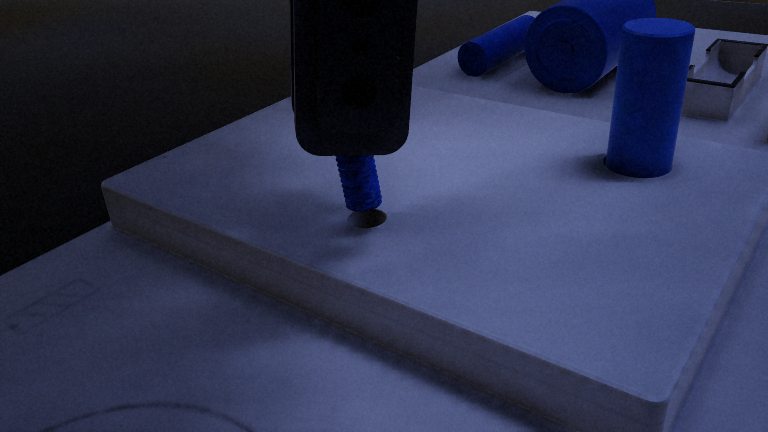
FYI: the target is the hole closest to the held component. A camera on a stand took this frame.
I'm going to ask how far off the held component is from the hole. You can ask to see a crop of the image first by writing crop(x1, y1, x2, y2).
crop(320, 150, 440, 270)
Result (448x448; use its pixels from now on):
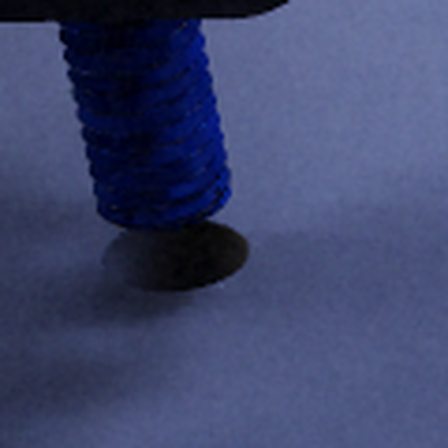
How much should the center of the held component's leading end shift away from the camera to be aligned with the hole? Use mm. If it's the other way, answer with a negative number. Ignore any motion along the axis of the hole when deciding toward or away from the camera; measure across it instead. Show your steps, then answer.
Bottom at (166, 201), hole at (175, 252)
Gap along the axis ≈ 5.6 mm
Pushed straight in, it lands at (172, 282)
Its miss has a component of 29.2 px toward the camera
Scale that way ≈ 8.06 px/mm
Offset = 29.2 / 8.06 = 3.6 mm
So: 3.6
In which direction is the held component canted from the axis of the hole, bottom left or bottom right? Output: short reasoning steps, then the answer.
Bottom at (166, 201)
10 mm back along its center line: (135, 54)
If it were straight, that would be at (154, 52)
The difference has a component of 19.3 px left
At about 17.11 px/mm, that's 19.3 / 17.11 = 1.1 mm
Its tail end leans asin(1.1 / 10) = 6° that way, so its bottom points right
So: Right
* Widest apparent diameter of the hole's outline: 143 px
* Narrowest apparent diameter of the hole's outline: 70 px
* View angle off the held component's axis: 61°
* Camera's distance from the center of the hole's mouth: 16.0 cm
